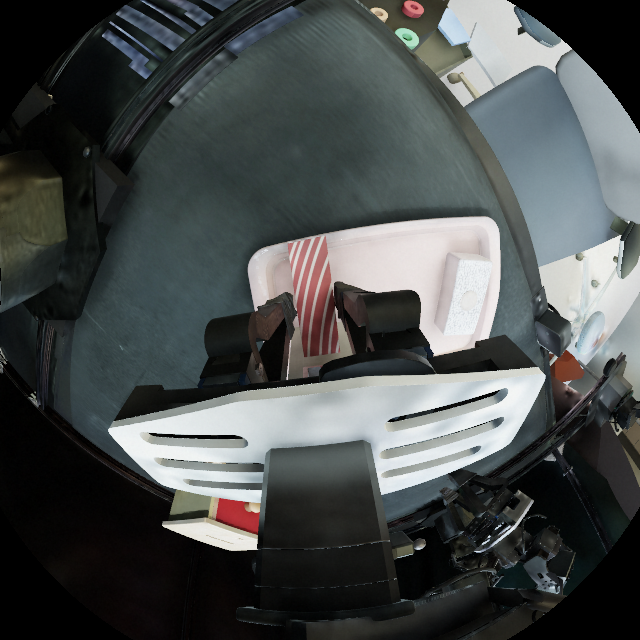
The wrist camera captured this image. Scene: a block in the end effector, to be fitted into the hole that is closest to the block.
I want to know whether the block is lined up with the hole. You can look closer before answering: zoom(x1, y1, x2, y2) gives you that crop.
zoom(220, 220, 420, 420)
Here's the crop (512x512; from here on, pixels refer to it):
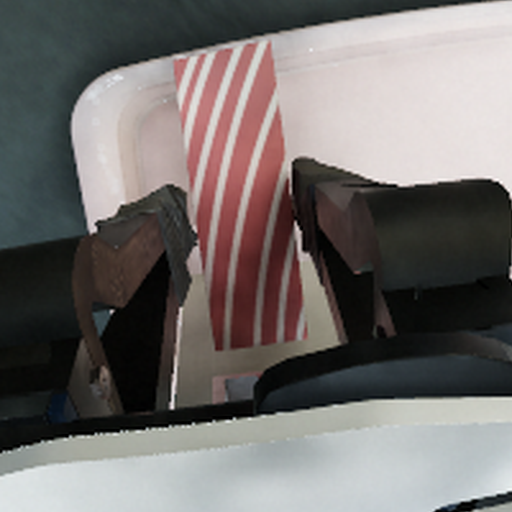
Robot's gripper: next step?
Tilt the block's back end 17° toward the viewer, pivoting on its leading end. Move the block 2.3 mm to the right and 14.2 mm toward the viewer. Then slide it straight in.
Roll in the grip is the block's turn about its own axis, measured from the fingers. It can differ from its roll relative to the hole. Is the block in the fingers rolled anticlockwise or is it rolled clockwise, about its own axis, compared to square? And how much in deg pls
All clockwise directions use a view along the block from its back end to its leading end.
anticlockwise, 1°
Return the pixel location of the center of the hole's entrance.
(276, 389)
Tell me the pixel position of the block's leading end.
(261, 339)
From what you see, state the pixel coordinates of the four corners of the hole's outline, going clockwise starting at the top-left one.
(224, 379), (325, 366), (332, 400), (224, 413)
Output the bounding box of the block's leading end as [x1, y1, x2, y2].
[215, 326, 308, 352]
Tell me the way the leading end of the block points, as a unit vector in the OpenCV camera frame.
[0.14, 0.97, 0.20]
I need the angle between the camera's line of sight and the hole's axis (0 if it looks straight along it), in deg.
50°
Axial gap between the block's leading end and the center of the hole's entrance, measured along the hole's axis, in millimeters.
6.2 mm
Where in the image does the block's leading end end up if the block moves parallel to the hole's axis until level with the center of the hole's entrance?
(263, 357)
